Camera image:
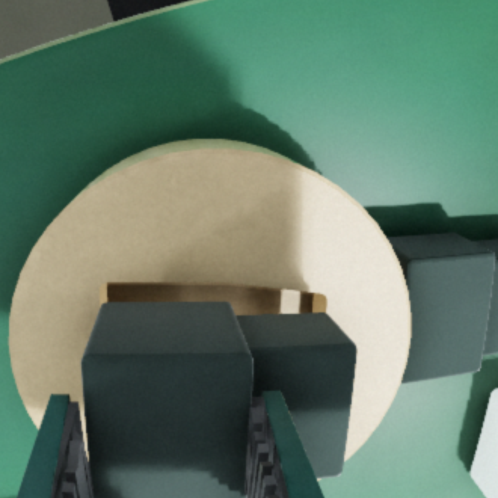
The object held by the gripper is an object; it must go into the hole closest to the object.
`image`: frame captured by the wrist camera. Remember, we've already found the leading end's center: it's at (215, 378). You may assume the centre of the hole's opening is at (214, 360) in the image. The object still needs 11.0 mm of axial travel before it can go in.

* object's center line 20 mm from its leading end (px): (223, 412)
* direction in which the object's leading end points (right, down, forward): [-0.05, -0.14, 0.99]
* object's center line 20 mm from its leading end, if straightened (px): (221, 417)
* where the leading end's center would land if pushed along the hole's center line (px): (213, 360)

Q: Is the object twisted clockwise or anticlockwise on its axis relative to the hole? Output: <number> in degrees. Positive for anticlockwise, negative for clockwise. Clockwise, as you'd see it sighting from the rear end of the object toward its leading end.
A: 0

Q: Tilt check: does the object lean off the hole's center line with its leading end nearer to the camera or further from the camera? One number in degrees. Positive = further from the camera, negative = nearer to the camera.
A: +4

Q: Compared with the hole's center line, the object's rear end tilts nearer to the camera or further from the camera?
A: nearer

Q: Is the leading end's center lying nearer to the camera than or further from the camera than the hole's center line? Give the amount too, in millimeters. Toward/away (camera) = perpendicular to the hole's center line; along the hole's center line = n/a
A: 0 mm

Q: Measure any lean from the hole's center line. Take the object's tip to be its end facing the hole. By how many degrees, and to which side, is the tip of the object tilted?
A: 2° to the left

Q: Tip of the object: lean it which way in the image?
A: Right
